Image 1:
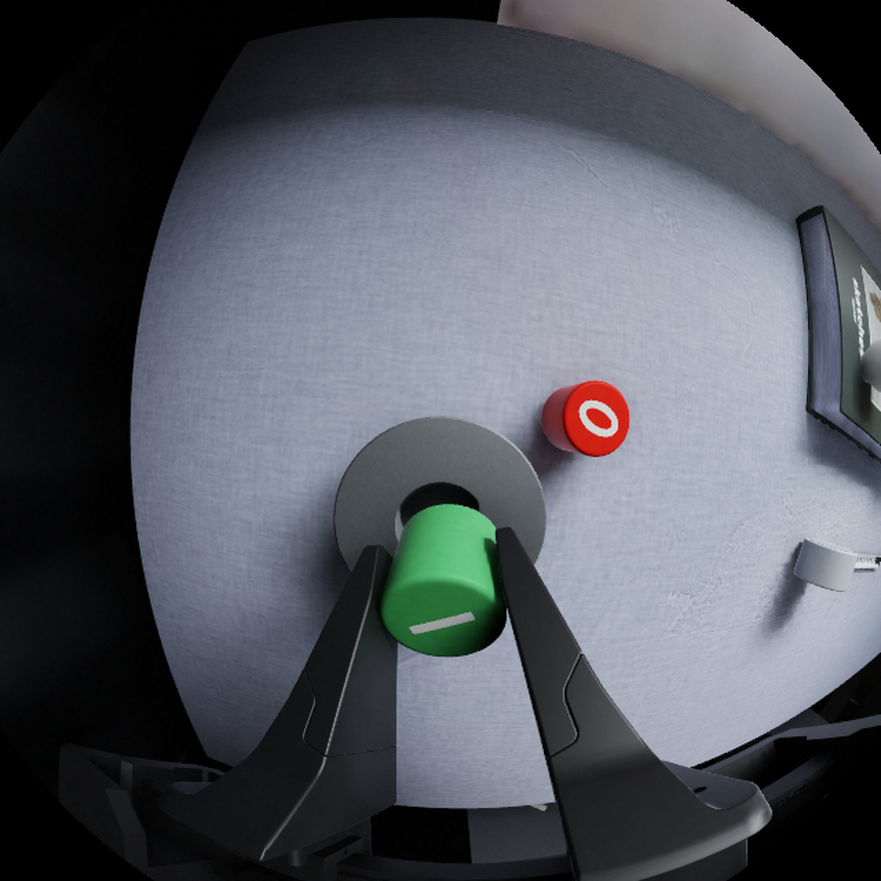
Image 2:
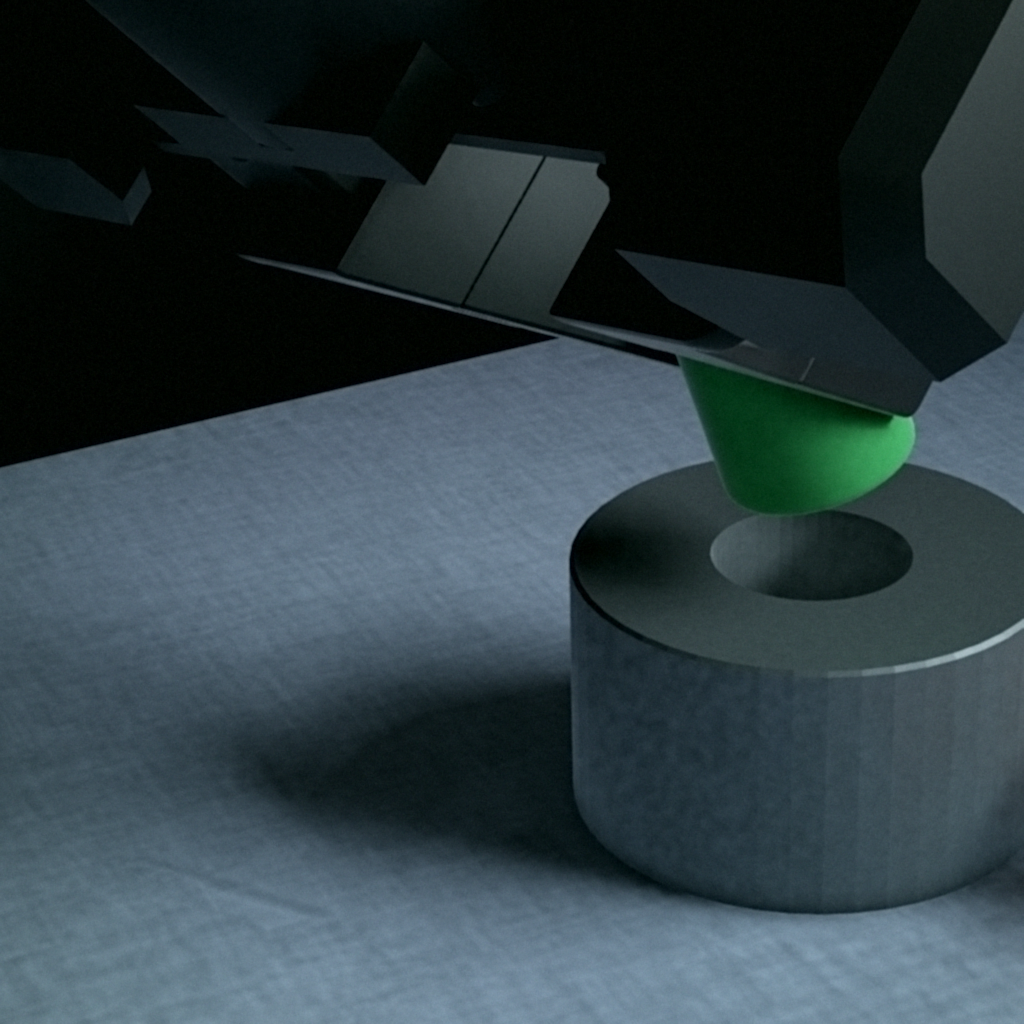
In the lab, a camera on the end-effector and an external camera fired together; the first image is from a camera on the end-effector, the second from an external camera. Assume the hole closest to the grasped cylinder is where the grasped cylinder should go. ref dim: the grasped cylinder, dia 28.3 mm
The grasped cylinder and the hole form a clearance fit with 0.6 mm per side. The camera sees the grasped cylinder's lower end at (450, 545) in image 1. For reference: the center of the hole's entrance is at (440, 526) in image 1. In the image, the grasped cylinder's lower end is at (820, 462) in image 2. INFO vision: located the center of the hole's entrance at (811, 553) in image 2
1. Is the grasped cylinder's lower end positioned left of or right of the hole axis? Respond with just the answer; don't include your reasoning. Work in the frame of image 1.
Right
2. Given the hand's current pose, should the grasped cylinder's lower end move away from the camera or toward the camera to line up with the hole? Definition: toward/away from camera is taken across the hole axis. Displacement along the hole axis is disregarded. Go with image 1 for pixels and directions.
Toward
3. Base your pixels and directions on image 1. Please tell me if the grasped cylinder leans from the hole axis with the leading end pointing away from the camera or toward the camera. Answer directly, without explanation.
Toward
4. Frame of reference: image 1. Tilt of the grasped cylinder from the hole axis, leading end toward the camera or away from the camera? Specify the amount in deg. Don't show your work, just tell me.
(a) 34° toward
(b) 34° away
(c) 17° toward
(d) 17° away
c
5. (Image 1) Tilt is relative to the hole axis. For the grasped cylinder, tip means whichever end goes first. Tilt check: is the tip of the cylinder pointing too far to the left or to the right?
right
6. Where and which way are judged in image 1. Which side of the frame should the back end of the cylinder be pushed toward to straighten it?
Right
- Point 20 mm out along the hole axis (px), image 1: (441, 548)
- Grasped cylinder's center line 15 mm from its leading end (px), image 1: (446, 580)
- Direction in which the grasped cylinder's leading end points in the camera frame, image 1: [0.09, -0.35, 0.93]
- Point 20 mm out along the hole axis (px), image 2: (814, 429)
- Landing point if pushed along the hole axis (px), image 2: (818, 561)
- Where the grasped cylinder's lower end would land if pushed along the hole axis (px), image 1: (448, 528)
